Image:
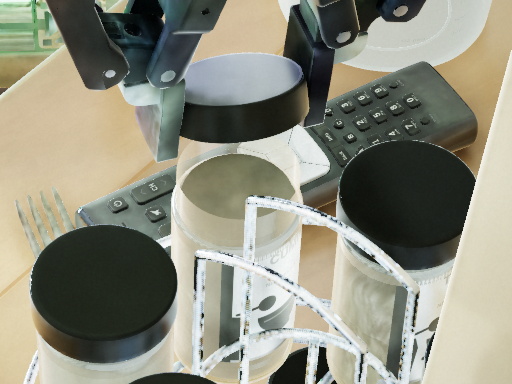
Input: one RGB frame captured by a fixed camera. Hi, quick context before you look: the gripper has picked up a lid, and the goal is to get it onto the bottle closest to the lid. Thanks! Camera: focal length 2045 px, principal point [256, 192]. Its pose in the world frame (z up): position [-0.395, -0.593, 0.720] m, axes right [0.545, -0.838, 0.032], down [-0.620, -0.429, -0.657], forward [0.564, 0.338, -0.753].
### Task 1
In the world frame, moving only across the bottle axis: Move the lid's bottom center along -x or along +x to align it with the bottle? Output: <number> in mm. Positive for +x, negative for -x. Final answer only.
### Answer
-10

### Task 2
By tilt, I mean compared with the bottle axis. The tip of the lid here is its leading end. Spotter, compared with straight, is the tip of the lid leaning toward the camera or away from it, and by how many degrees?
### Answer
Toward the camera, 23.4°

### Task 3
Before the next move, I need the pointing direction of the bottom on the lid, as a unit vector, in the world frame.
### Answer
[-0.26, -0.32, -0.91]

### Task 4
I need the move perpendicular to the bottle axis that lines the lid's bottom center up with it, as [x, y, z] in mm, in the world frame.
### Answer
[-10.2, -7.2, 0.0]

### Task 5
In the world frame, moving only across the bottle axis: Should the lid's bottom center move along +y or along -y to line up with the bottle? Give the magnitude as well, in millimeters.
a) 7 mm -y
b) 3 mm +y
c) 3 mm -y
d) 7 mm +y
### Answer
a

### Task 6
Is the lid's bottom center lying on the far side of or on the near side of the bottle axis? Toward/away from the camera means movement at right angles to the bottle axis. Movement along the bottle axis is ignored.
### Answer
far side

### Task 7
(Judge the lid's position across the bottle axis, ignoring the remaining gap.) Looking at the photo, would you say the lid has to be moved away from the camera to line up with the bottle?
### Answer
No

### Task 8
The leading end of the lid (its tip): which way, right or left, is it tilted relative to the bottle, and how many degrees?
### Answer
Right, 7.7°
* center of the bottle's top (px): [237, 196]
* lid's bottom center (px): [238, 114]
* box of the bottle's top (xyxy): [180, 153, 295, 240]
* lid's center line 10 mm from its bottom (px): [235, 85]
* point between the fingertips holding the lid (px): [229, 125]
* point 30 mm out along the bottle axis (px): [240, 133]
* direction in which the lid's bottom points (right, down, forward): [0.09, 0.90, 0.43]
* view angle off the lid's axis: 66.9°
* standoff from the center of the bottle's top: 25 mm
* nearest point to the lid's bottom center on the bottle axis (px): [239, 143]
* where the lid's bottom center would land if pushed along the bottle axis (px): [236, 167]
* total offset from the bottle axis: 13 mm
